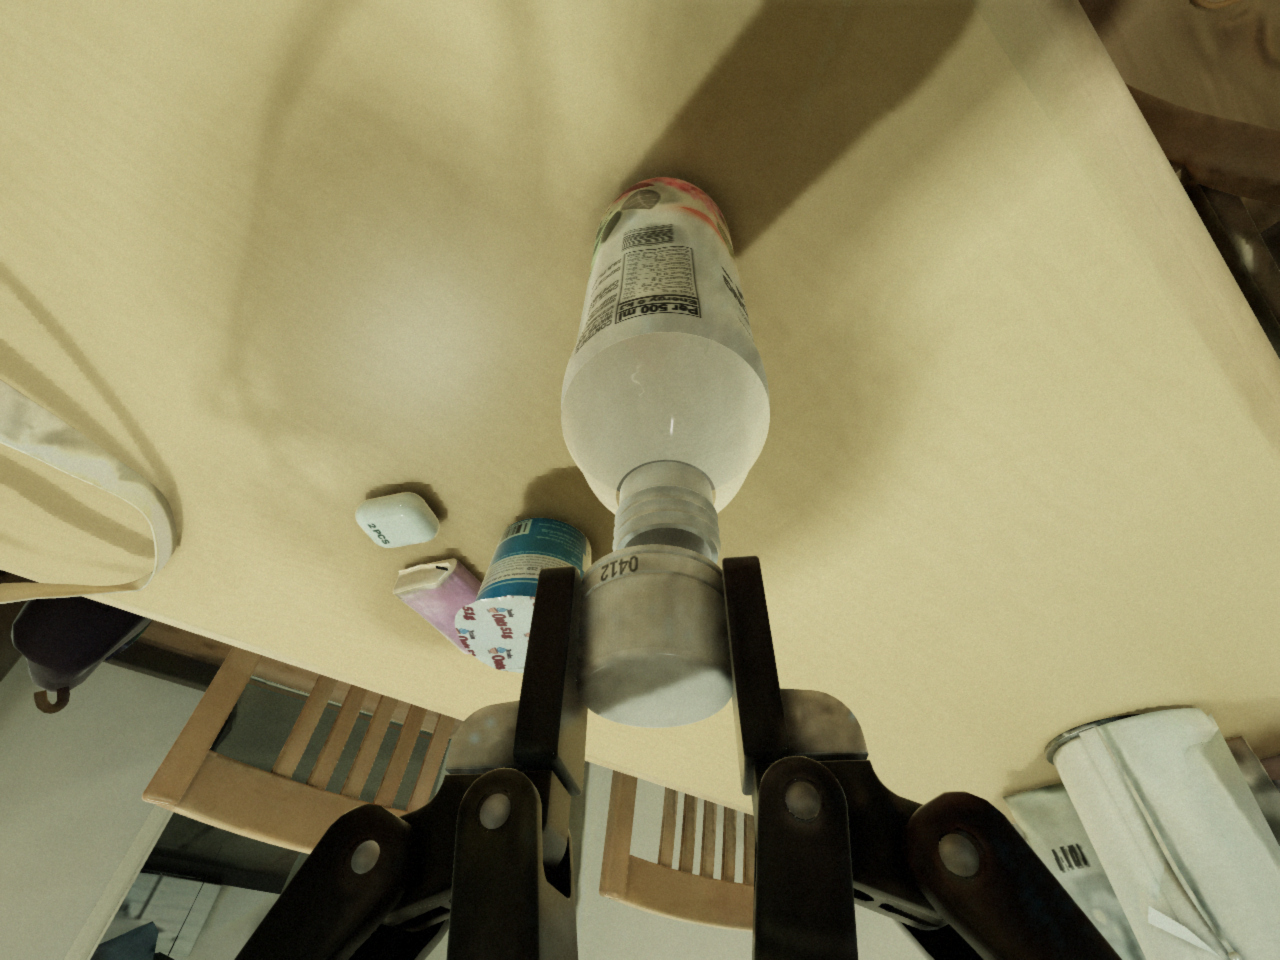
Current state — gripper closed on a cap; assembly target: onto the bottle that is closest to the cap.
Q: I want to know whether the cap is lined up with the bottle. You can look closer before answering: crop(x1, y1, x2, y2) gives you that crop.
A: crop(530, 410, 830, 710)
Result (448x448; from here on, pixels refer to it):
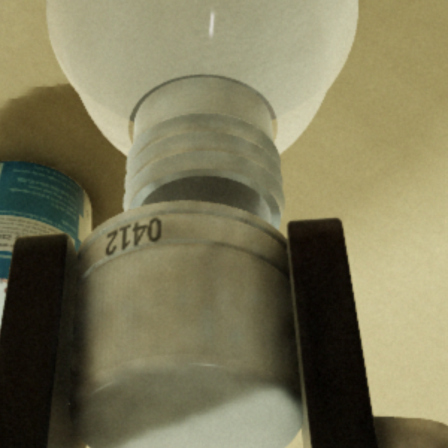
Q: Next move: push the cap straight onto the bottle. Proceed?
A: No. Move the cap 2.8 mm to the right and 6.8 mm further from the camera. Then push it straight on.
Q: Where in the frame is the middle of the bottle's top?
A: (204, 220)
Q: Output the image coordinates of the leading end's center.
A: (185, 272)
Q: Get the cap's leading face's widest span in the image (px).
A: 224
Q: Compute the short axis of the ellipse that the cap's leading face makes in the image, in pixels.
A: 135
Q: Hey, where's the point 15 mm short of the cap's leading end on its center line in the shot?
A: (186, 366)
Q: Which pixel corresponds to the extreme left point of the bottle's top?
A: (126, 220)
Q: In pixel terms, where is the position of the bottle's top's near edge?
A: (204, 167)
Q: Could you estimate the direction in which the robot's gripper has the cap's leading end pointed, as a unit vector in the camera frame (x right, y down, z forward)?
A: [0.02, -0.68, 0.73]
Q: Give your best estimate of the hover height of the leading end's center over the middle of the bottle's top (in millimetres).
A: 15.2
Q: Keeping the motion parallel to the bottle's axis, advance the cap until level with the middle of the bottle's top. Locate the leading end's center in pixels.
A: (186, 193)
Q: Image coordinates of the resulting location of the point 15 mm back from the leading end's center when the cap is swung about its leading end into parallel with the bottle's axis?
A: (185, 366)
